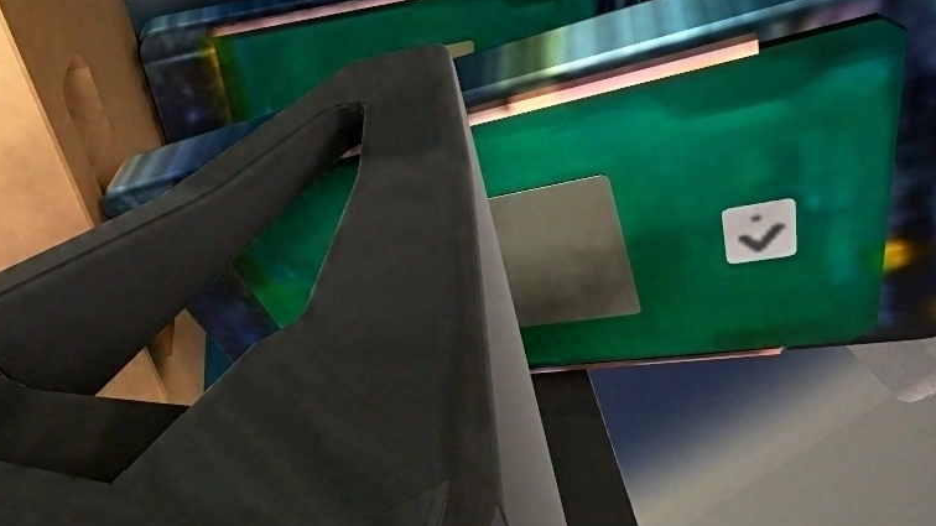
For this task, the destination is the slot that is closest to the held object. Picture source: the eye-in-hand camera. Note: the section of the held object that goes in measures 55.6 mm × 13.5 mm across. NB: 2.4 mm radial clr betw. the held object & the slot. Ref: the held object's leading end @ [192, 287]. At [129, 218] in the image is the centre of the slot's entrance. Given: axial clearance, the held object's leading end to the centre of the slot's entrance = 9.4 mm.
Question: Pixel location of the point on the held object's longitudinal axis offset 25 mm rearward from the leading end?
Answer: [310, 266]

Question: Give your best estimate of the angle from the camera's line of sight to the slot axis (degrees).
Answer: 75 deg

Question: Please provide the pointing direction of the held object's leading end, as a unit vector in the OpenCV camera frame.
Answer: [-0.87, 0.14, 0.47]

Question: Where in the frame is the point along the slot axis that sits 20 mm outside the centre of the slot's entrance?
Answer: [234, 199]

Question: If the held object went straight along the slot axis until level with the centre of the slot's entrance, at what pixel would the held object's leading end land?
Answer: [143, 295]

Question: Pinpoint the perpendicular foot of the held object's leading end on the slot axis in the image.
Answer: [178, 209]

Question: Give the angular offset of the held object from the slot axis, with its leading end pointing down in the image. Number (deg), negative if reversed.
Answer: 1

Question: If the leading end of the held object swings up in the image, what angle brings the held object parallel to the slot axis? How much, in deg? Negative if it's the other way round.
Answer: 1

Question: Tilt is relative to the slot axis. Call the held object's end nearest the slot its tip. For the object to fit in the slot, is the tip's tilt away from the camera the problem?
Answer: Yes

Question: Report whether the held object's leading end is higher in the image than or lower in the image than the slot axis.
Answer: lower

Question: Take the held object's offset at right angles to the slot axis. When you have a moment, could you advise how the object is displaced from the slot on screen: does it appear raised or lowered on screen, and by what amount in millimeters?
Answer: Lowered, 15 mm

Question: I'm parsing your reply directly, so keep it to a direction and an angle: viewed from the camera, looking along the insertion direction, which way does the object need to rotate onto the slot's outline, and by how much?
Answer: clockwise 5°

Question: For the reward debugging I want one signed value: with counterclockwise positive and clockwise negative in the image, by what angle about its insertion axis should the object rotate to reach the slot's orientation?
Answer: -5°
